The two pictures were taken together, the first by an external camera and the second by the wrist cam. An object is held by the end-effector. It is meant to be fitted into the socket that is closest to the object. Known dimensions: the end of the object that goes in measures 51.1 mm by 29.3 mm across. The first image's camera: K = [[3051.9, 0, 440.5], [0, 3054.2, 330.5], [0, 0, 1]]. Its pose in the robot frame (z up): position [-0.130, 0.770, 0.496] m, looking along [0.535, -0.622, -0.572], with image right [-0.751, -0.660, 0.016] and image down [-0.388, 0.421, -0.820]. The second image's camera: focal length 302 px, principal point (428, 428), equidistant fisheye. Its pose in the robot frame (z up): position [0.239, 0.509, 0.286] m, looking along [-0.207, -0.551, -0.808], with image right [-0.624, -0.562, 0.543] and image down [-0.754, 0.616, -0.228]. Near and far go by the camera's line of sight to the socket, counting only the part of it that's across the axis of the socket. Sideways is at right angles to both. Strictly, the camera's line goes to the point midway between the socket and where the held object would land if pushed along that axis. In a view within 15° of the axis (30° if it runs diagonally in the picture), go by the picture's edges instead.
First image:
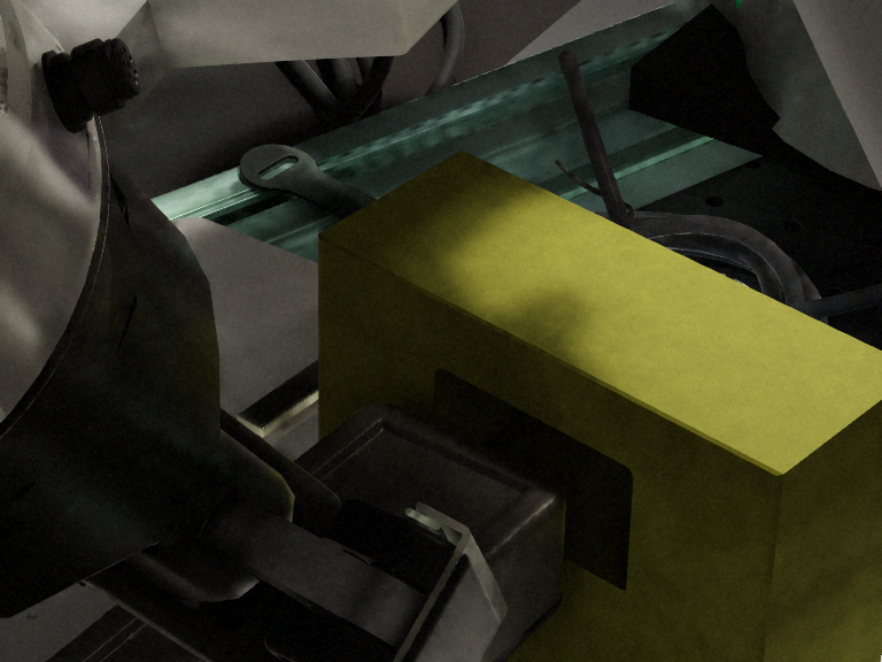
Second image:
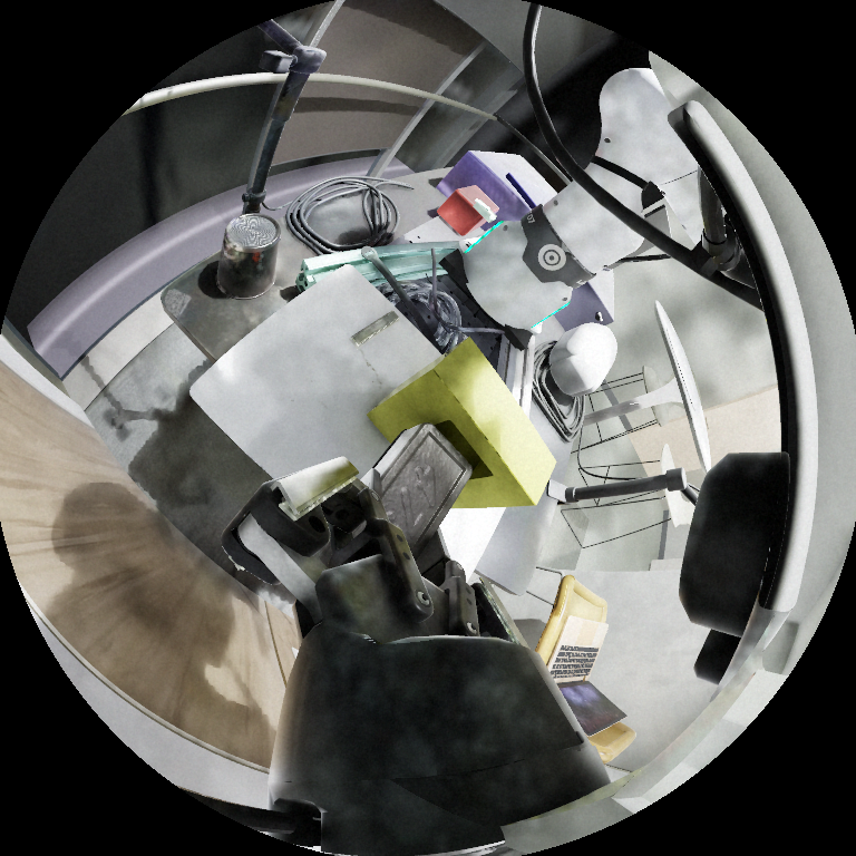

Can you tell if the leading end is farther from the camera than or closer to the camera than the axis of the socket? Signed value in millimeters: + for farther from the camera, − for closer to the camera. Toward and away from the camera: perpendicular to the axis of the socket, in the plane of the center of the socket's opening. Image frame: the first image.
12.0
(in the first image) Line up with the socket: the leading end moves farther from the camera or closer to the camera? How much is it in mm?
Closer, 12.0 mm
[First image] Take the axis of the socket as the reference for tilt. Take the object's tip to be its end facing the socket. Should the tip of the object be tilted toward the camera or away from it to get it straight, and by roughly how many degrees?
Toward the camera, 2°
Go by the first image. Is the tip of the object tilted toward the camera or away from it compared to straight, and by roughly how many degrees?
Away from the camera, 2°
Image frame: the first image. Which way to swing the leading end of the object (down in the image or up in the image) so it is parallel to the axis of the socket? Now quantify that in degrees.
Down, 5 deg
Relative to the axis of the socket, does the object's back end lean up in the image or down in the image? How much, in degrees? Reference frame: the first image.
Down, 5 deg
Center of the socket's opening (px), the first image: (527, 476)
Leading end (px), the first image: (474, 490)
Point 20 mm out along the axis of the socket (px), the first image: (461, 522)
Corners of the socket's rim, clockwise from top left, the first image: (431, 362), (634, 470), (625, 592), (428, 481)
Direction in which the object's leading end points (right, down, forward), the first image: [0.59, -0.48, 0.65]
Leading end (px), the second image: (440, 446)
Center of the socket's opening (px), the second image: (458, 452)
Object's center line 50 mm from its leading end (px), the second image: (400, 503)
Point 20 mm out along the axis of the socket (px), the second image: (443, 472)
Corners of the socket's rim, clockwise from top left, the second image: (423, 428), (449, 418), (494, 476), (466, 480)
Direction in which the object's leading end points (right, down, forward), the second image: [0.52, -0.69, 0.51]
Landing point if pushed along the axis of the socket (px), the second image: (443, 442)
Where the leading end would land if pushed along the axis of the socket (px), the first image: (486, 482)
